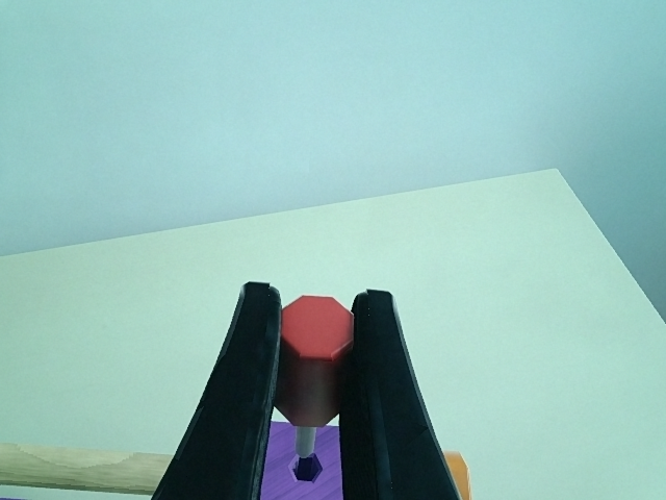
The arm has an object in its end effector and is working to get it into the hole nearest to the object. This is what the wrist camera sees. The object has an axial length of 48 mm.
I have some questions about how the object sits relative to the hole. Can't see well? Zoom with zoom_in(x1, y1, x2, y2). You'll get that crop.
zoom_in(220, 350, 370, 500)
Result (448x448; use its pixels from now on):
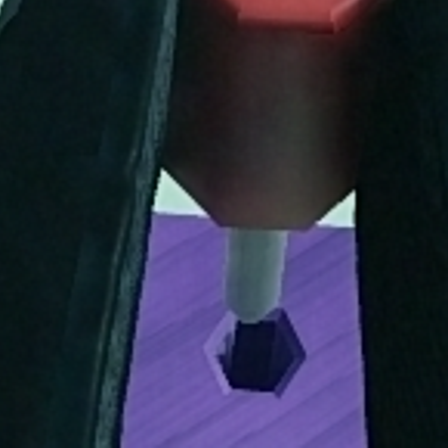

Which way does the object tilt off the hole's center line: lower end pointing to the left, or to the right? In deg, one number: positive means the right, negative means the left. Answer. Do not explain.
1

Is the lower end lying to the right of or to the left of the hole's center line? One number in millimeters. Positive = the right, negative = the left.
-0.9

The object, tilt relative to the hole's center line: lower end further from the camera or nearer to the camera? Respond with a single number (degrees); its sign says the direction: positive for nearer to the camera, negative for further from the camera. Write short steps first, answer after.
If it were straight, the object would be seen about 21° from end-on
It's seen about 25° from end-on
Its back end leans 25 - 21 = 4° further from the camera, so its lower end points nearer to the camera
So: 4

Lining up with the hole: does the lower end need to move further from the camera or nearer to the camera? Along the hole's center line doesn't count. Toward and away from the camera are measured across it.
further

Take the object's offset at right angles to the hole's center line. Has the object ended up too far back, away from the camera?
No

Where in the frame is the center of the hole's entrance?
[254, 351]

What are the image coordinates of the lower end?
[249, 310]

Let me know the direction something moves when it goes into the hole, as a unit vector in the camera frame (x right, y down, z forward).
[-0.09, 0.62, 0.78]

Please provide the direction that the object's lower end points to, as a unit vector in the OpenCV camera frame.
[-0.08, 0.67, 0.73]

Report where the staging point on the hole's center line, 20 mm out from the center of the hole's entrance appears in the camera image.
[270, 248]

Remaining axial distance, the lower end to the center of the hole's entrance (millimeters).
12.5 mm

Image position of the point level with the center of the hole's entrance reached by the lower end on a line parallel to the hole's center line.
[240, 371]

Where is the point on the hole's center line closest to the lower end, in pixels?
[264, 289]
